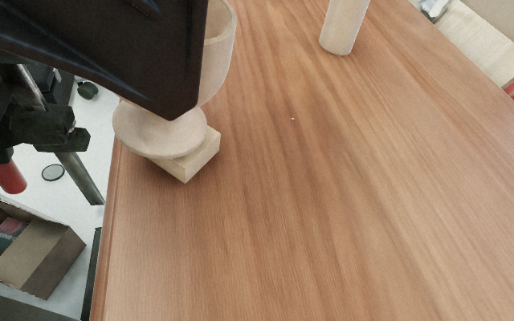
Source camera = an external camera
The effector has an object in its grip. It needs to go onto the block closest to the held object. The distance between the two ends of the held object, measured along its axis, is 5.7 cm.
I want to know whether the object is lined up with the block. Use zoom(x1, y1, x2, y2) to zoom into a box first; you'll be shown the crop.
zoom(70, 50, 260, 240)
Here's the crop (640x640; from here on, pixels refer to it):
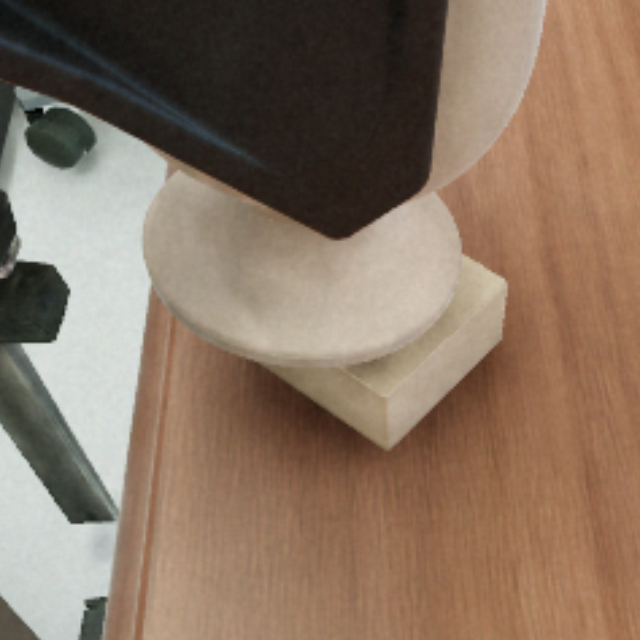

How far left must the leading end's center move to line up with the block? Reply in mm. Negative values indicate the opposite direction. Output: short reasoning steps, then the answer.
Leading end at (310, 254), block at (374, 285)
Gap along the axis ≈ 6.7 mm
Pushed straight on, it lands at (314, 285)
Its miss has a component of 59.9 px left
Scale that way ≈ 7.06 px/mm
Offset = 59.9 / 7.06 = 8.5 mm
Answer: -8.5

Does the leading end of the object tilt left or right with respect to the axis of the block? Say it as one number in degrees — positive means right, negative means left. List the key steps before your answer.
Leading end at (310, 254)
10 mm back along its center line: (311, 202)
If it were straight, that would be at (304, 202)
The difference has a component of 7.2 px right
At about 7.96 px/mm, that's 7.2 / 7.96 = 0.9 mm
Its top leans asin(0.9 / 10) = 5° that way, so its leading end points left
Answer: -5

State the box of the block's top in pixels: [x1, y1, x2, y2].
[225, 189, 511, 398]

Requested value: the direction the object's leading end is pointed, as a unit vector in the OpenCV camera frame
[-0.28, 0.58, 0.76]

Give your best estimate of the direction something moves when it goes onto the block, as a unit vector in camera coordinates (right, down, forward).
[-0.19, 0.59, 0.79]
